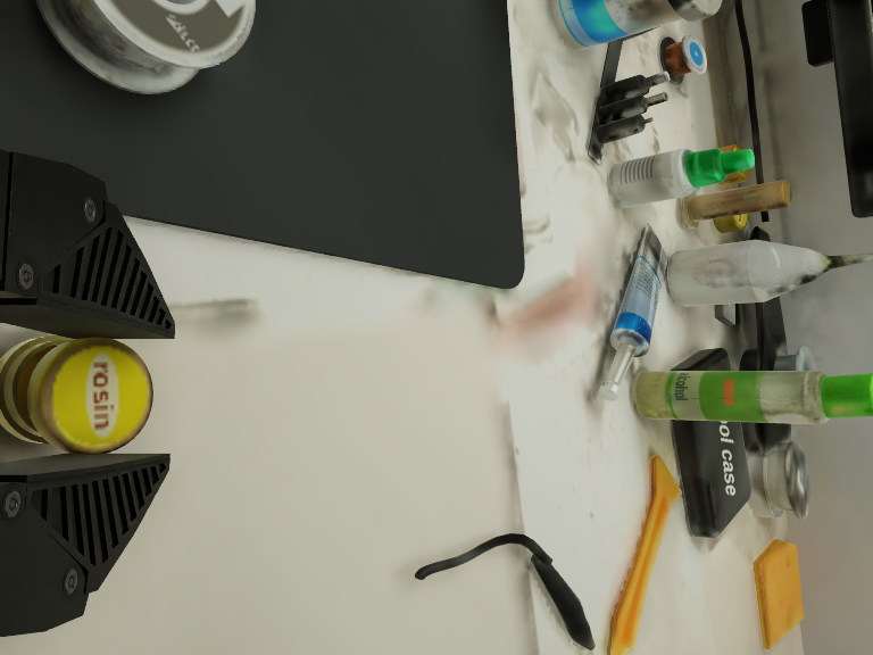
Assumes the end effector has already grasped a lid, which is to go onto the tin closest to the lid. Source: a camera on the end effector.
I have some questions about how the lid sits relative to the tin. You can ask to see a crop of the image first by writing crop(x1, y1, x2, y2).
crop(0, 300, 220, 520)
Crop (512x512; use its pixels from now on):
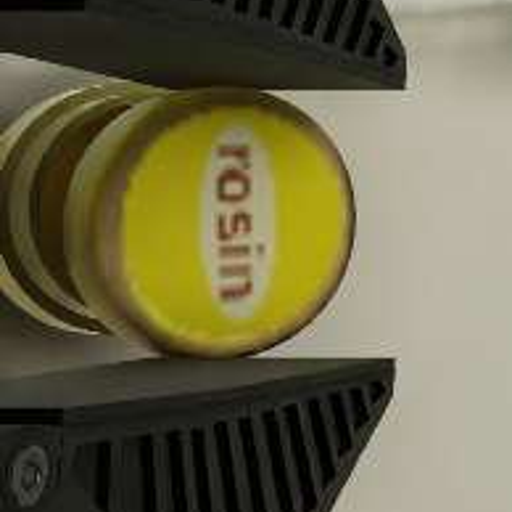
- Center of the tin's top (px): [152, 206]
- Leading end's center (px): [201, 222]
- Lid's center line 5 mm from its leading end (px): [223, 222]
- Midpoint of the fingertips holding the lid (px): [280, 222]
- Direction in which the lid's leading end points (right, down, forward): [-0.77, 0.06, 0.63]
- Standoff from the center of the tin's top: 13.0 mm
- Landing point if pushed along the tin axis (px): [154, 225]
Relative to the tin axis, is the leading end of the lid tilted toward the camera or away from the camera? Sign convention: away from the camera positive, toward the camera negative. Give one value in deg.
-3.4
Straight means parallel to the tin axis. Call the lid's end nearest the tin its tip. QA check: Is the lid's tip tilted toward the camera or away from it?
The tip is tilted 3.4° toward the camera.
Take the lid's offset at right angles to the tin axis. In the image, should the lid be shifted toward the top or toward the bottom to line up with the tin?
Toward the top
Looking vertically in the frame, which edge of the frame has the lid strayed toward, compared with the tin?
The bottom edge
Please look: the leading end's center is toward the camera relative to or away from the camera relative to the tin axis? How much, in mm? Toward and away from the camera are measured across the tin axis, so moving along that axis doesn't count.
Away, 0.2 mm
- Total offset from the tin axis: 2.2 mm
